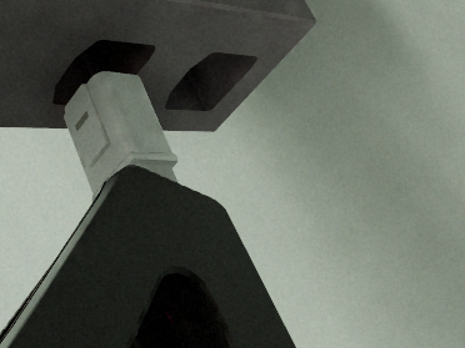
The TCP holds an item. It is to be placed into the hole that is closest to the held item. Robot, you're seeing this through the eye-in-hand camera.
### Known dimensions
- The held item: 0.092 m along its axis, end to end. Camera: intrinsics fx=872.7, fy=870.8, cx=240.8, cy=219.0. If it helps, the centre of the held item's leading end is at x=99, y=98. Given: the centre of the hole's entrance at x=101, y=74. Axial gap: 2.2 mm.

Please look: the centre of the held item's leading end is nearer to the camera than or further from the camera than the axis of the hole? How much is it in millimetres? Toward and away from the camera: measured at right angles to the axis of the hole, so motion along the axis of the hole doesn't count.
Further, 2 mm
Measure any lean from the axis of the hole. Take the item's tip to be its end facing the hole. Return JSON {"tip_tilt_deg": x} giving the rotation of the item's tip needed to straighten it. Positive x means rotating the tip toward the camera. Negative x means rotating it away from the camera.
{"tip_tilt_deg": 2}
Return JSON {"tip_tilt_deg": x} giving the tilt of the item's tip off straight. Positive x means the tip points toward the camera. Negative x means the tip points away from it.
{"tip_tilt_deg": -2}
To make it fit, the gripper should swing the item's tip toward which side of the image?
Left
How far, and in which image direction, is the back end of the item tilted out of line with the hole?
2° to the left
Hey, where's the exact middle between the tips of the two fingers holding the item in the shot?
x=139, y=220
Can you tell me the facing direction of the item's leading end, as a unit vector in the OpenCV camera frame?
[-0.38, -0.84, 0.38]
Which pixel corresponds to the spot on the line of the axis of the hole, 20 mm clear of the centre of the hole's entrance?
x=157, y=197
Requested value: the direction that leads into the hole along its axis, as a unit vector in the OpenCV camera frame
[-0.41, -0.84, 0.34]
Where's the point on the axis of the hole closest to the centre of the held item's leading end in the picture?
x=107, y=87
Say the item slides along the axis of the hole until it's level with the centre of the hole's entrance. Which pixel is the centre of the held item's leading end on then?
x=93, y=85
